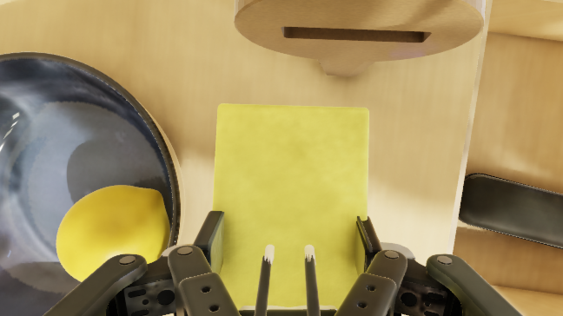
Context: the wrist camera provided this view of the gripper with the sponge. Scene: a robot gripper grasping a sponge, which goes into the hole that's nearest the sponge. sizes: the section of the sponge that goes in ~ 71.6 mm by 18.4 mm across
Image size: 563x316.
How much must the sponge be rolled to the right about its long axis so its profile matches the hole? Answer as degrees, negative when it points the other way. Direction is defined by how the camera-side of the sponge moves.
-1

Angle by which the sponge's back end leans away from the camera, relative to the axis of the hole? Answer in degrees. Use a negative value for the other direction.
-7

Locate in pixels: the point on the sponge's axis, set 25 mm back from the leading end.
(292, 159)

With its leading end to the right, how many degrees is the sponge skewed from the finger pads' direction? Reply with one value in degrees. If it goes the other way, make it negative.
1

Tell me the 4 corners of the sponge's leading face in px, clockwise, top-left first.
(217, 102), (369, 106), (364, 114), (225, 111)

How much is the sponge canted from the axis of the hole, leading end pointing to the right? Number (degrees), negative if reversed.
-1

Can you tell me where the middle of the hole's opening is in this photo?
(354, 35)

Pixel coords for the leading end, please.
(294, 108)

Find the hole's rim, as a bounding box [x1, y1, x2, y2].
[280, 26, 433, 42]

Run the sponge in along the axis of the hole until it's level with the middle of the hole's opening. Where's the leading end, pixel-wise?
(297, 28)

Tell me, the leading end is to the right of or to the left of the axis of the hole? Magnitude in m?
0.0282 m left

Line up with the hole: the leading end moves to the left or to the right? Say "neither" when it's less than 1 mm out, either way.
right

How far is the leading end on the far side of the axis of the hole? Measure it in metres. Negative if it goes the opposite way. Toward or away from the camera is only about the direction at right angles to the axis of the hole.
-0.0069

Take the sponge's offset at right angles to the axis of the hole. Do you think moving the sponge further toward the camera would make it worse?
Yes

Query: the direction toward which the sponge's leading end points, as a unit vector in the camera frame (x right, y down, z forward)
[0.03, -1.00, 0.07]
